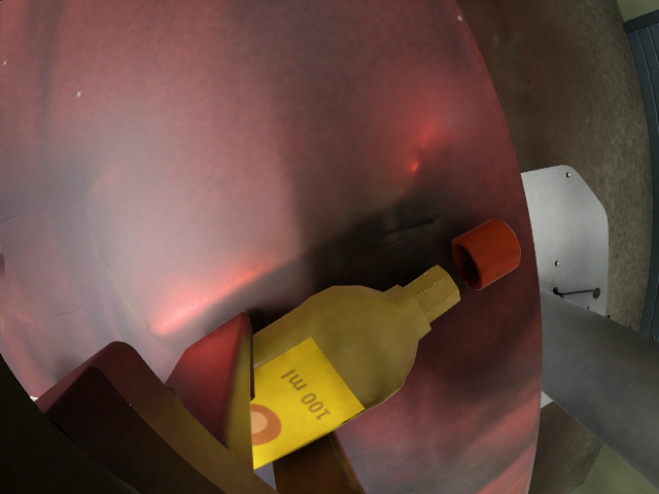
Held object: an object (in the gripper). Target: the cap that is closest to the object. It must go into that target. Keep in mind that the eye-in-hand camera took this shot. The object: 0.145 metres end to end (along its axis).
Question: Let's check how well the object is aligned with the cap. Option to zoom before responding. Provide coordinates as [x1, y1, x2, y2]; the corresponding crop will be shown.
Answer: [320, 170, 560, 410]
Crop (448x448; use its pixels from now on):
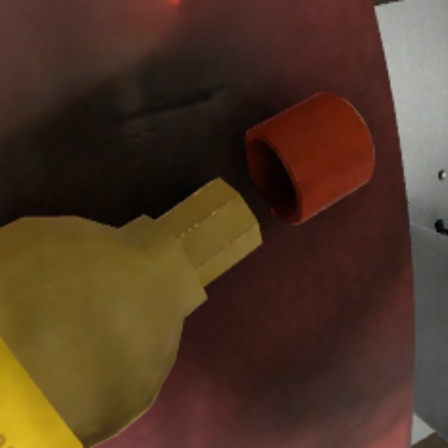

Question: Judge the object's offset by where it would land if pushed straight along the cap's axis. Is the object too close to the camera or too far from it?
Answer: Too far

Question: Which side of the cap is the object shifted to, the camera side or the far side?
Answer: The far side, 1.8 mm.

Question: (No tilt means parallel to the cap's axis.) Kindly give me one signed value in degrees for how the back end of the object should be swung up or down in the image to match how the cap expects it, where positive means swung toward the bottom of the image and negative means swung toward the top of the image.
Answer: -8°

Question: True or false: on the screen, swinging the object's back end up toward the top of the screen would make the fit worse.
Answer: False

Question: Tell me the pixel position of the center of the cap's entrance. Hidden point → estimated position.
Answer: (270, 178)

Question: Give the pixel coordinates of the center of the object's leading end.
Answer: (235, 211)

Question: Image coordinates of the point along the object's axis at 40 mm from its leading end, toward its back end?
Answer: (58, 334)

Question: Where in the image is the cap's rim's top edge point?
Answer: (249, 138)

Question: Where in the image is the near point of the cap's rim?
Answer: (286, 169)

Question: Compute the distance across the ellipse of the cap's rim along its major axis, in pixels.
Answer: 91 px

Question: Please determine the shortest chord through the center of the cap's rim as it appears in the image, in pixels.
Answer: 34 px

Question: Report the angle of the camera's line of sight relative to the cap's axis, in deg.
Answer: 68°

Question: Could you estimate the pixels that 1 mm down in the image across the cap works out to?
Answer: 5.3

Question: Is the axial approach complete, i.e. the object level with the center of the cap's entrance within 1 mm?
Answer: no

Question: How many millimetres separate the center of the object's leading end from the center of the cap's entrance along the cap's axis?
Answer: 8.7 mm

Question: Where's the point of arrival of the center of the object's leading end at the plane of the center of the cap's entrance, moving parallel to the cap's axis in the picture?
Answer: (273, 191)

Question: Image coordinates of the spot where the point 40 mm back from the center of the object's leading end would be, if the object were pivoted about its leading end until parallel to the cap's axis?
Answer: (43, 308)
